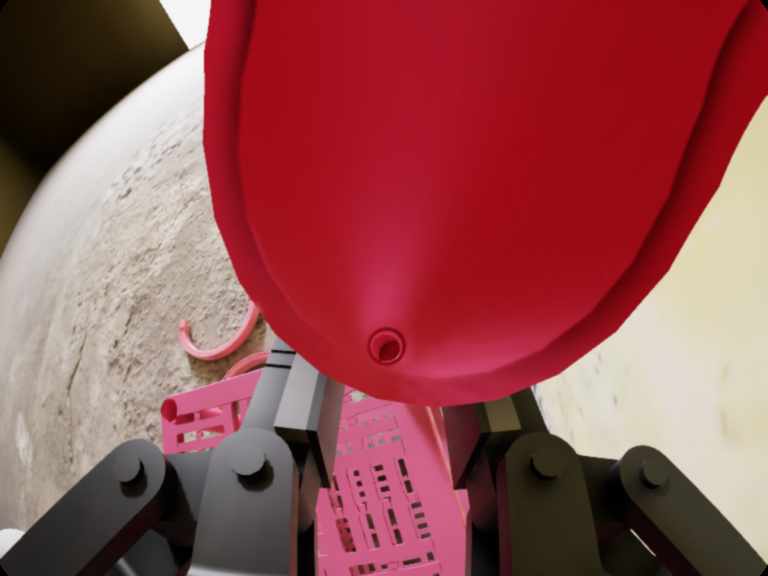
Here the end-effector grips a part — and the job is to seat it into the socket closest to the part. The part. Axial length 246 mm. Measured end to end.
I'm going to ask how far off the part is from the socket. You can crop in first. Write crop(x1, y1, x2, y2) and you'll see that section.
crop(330, 280, 440, 390)
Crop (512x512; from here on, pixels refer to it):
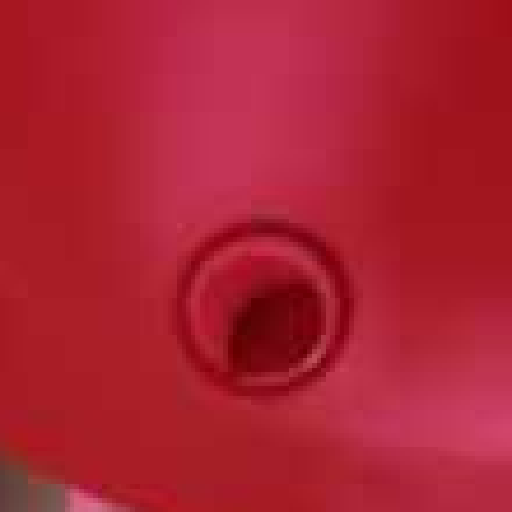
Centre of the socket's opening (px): [262, 306]
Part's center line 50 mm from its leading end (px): [267, 295]
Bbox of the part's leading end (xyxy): [193, 253, 325, 384]
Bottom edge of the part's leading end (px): [259, 384]
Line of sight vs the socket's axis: 22°
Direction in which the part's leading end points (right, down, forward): [-0.01, 0.23, 0.97]
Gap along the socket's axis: 6.8 mm
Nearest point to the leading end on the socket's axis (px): [251, 291]
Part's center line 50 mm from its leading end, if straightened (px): [155, 184]
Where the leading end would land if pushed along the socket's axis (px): [270, 332]

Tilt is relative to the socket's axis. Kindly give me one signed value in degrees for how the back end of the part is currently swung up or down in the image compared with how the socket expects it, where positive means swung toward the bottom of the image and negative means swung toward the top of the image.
+14°

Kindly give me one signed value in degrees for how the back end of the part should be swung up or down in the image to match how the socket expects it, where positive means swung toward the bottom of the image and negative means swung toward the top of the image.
-14°

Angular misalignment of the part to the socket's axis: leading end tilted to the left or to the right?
Left

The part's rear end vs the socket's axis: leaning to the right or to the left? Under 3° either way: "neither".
Right

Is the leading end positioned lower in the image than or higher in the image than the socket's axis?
Lower

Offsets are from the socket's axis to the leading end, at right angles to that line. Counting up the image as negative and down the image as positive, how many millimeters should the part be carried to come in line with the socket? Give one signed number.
-4.0 mm
